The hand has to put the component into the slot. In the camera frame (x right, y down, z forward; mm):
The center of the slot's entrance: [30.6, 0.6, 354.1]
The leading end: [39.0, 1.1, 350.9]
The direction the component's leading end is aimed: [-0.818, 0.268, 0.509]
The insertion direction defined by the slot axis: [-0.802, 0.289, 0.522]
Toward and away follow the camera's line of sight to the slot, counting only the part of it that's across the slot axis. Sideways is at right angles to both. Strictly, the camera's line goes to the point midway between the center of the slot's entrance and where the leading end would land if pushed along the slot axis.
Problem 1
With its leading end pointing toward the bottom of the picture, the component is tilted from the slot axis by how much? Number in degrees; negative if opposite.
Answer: -1
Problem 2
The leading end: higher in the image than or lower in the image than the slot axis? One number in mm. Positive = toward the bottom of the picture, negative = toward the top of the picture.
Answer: 3.2
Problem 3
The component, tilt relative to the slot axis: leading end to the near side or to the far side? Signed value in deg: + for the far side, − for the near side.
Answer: -1
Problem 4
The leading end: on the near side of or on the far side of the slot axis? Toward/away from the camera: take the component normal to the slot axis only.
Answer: Far side
